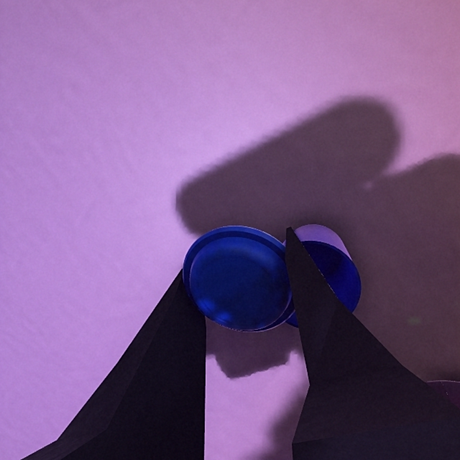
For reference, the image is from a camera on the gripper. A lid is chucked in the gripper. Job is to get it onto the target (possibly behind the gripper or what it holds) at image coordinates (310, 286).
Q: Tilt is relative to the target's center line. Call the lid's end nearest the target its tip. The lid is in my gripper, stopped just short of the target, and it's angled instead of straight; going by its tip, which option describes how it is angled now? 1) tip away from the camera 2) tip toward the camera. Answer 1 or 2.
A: 2

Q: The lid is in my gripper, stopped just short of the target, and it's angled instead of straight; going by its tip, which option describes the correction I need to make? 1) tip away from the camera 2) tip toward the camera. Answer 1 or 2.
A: 1

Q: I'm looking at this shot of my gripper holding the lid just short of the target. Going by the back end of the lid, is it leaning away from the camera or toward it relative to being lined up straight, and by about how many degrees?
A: Away from the camera, 11.2°

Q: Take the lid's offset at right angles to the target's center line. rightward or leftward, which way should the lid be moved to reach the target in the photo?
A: rightward
